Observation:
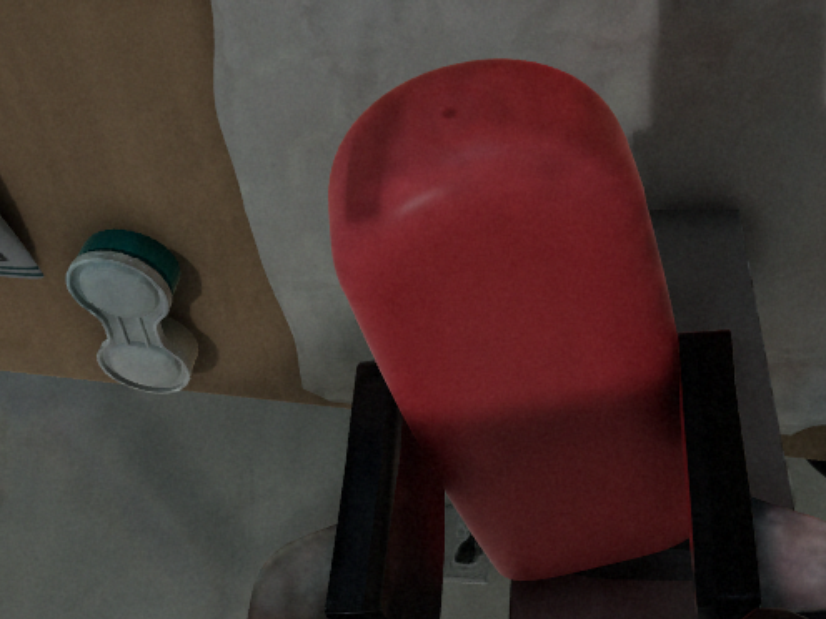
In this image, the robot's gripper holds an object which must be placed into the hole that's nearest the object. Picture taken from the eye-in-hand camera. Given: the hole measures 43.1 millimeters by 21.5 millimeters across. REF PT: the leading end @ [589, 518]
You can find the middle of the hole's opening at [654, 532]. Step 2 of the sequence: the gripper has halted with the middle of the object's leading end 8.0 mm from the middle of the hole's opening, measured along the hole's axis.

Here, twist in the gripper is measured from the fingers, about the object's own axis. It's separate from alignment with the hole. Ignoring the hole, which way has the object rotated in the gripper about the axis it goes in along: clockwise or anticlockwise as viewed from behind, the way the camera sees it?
anticlockwise
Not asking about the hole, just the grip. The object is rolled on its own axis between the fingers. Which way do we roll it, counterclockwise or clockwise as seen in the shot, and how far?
Clockwise, 11°
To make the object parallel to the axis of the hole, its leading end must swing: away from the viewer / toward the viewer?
toward
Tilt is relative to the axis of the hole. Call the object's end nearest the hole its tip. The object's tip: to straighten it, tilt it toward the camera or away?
Toward, by 8°.
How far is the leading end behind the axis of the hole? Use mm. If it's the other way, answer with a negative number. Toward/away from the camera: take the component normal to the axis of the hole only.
-3
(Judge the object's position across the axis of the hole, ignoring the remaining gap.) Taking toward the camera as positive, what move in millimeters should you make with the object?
-3 mm
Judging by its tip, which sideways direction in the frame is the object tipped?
Right
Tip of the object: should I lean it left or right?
Left.
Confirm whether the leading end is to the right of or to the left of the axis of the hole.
left
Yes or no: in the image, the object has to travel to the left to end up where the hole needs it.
No
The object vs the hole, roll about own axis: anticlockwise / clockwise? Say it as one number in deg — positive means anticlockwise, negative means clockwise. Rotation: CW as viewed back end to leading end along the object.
11
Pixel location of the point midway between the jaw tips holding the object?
[548, 372]
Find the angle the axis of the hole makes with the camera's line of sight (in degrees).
28
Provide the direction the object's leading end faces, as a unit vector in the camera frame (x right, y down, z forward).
[0.20, 0.49, 0.85]
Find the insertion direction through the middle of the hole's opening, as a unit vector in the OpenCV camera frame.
[0.04, 0.60, 0.80]
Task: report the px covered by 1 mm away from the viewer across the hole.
4.2
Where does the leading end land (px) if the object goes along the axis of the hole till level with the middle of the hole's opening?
[589, 536]
